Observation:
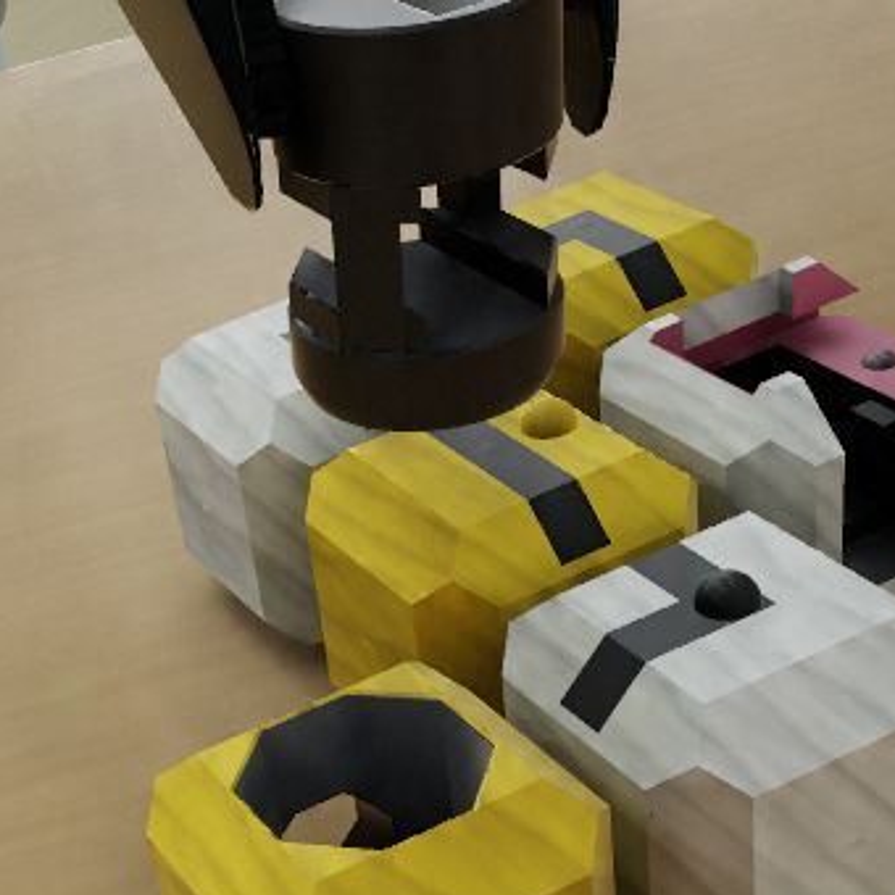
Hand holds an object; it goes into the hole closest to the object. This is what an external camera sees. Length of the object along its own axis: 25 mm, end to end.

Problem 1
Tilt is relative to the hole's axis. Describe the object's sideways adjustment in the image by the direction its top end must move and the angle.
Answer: Left, 3°
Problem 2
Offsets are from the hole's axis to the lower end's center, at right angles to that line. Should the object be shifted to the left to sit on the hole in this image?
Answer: Yes
